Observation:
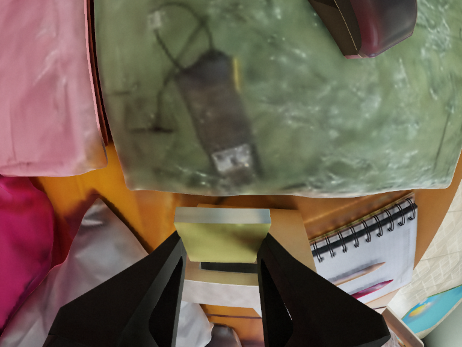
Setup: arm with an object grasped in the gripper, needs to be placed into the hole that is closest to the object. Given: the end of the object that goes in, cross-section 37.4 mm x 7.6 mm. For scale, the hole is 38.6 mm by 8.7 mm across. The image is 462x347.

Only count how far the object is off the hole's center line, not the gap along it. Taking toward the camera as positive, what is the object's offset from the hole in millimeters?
2.8 mm
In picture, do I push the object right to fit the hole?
Yes
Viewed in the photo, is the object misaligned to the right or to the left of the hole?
Left
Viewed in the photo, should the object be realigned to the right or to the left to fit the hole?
Right
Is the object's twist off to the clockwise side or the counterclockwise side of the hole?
counterclockwise
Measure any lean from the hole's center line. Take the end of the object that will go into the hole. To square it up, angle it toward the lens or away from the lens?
Toward the lens
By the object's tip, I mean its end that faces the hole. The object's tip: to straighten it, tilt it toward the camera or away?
Toward, by 25°.
